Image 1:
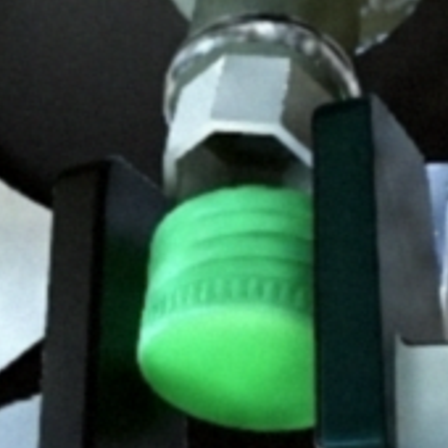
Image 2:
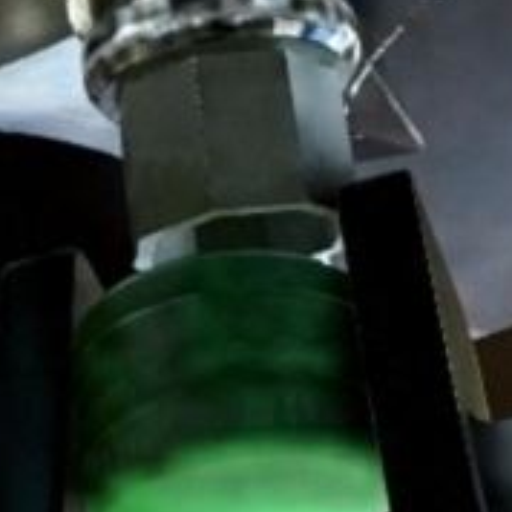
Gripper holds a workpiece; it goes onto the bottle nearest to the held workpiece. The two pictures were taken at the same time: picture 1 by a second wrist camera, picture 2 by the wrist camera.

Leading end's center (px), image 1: (265, 248)
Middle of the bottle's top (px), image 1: (243, 188)
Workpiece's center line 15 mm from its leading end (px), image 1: (255, 361)
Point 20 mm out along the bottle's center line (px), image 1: (221, 306)
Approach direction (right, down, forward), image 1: [0.16, -0.60, 0.78]
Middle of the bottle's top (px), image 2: (247, 244)
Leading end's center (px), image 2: (223, 318)
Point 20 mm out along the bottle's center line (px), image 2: (279, 473)
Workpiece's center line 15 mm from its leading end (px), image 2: (245, 487)
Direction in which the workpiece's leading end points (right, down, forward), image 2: [-0.12, -0.83, 0.54]
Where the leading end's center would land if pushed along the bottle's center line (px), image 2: (212, 237)
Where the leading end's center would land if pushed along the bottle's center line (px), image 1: (271, 208)
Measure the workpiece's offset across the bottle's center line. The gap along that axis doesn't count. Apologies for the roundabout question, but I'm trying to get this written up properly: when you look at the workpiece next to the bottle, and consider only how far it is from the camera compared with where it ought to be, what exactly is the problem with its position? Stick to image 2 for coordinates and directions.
It's too close to the camera
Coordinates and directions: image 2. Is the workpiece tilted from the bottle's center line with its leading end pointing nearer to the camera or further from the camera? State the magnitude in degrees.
Further, 12°
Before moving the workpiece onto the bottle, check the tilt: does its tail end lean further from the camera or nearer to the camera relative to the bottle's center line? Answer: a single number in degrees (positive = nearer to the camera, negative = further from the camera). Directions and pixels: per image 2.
12
